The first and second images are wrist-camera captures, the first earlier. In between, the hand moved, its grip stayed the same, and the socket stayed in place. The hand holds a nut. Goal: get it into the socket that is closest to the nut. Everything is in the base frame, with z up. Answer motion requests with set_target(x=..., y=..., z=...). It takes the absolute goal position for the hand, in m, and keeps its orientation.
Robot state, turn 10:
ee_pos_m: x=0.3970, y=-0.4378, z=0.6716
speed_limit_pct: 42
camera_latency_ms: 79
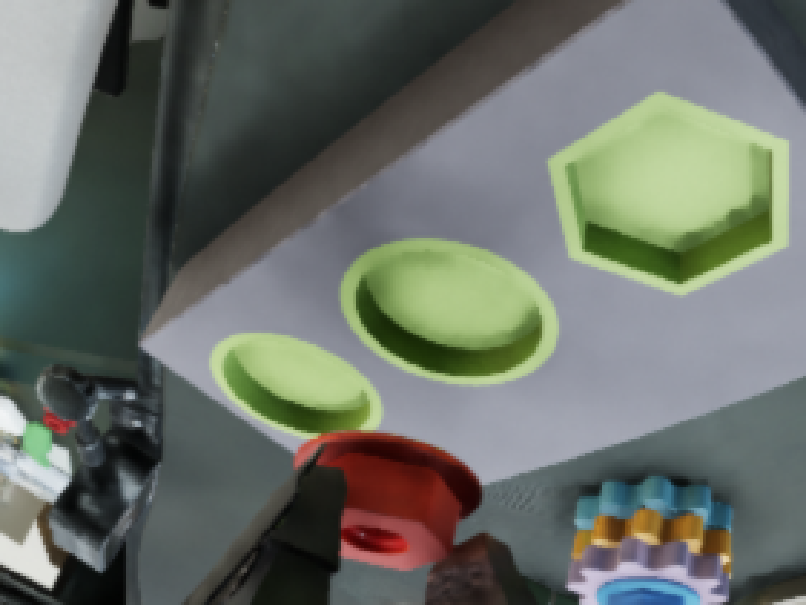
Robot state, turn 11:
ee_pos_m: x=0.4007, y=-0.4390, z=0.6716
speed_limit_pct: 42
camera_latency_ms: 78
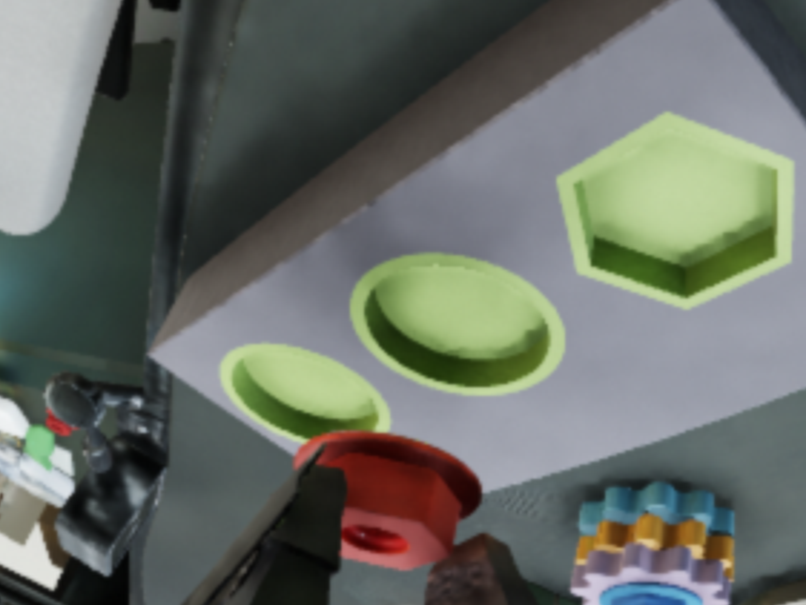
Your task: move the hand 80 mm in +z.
set_target(x=0.4007, y=-0.4390, z=0.7516)
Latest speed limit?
42%
